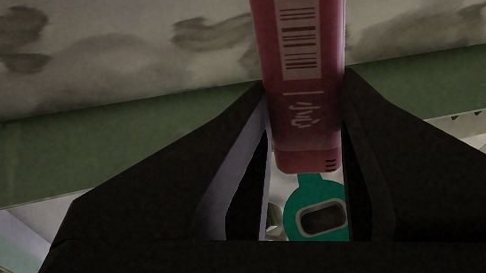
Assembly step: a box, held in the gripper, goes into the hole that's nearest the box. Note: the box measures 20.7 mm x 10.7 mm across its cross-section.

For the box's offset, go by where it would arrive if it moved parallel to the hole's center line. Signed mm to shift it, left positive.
-3.2 mm
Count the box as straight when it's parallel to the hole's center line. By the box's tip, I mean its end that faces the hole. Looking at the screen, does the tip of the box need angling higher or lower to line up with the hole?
Higher
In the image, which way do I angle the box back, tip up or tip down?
Tip up
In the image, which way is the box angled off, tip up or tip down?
Tip down
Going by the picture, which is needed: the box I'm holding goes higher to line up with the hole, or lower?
higher
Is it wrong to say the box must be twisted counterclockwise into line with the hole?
No
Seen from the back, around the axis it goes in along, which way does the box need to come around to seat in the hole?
Counterclockwise
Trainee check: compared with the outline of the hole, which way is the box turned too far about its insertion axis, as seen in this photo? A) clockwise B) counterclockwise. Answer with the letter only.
A
